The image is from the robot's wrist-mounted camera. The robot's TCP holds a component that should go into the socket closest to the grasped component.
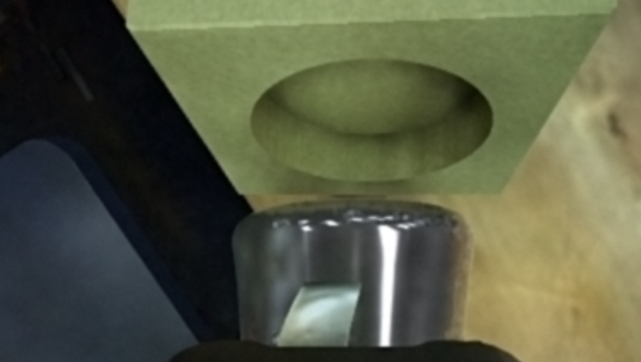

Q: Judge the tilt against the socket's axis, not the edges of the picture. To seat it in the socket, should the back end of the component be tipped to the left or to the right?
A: left
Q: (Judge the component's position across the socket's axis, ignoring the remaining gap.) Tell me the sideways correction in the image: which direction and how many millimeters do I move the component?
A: Right, 5 mm
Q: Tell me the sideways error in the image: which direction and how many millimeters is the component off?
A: Left, 5 mm
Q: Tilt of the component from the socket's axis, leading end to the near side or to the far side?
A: near side
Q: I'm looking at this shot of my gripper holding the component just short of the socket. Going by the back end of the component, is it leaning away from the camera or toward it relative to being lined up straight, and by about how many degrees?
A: Away from the camera, 9°
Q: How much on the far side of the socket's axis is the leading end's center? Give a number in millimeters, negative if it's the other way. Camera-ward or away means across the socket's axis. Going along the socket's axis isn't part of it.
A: -3
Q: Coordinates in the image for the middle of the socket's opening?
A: (369, 133)
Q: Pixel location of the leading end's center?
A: (352, 218)
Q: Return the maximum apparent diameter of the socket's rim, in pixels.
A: 243
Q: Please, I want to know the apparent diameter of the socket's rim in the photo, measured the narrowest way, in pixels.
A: 122
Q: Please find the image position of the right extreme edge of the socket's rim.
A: (489, 134)
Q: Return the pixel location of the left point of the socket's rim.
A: (252, 133)
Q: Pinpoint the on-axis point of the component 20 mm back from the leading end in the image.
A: (352, 280)
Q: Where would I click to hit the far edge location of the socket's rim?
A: (366, 181)
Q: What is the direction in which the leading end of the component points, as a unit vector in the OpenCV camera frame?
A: [0.00, -1.00, 0.00]
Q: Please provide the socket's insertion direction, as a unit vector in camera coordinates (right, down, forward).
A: [0.04, -0.99, 0.16]
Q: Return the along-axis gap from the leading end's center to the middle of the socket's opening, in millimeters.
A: 31
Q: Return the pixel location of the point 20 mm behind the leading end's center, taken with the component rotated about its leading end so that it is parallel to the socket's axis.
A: (350, 278)
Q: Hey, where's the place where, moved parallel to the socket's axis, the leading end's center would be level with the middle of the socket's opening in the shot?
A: (355, 129)
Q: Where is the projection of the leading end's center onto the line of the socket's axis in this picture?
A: (366, 222)
